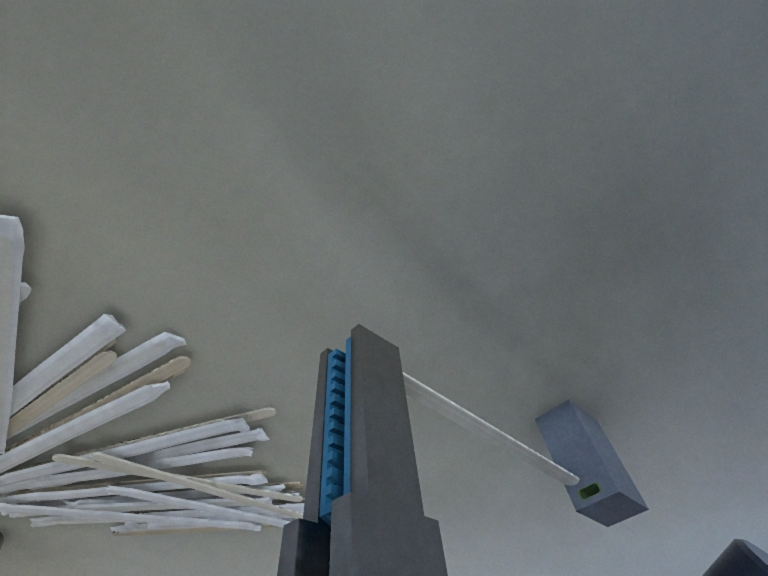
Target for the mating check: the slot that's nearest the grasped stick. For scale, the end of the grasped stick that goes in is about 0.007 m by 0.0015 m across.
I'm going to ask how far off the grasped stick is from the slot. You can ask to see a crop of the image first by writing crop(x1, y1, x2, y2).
crop(530, 460, 640, 570)
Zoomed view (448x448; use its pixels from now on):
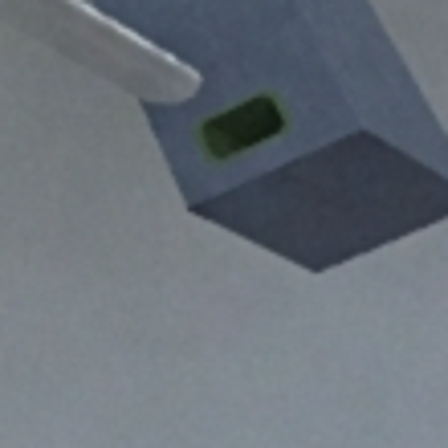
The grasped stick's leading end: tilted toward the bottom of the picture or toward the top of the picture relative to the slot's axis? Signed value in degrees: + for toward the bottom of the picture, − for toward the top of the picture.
1
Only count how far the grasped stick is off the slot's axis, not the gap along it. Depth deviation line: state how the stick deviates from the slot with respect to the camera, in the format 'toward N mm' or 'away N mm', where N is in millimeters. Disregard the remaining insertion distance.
toward 5.0 mm
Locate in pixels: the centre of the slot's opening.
(242, 127)
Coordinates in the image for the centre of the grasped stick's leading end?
(182, 93)
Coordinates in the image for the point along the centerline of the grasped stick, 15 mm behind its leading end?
(116, 54)
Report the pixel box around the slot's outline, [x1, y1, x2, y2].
[202, 95, 282, 158]
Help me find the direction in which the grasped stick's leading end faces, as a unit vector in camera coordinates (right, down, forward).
[0.71, 0.51, 0.48]
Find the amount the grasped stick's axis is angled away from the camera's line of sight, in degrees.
29
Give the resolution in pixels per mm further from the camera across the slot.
8.6
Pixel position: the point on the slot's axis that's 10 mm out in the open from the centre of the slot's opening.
(203, 105)
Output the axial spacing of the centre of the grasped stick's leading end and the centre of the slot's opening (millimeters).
24.5
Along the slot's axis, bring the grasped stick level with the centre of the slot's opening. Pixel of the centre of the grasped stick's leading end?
(280, 148)
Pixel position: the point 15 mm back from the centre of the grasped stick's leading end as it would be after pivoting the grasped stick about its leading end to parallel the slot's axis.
(116, 56)
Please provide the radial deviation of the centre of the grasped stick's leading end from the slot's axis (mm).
5.0
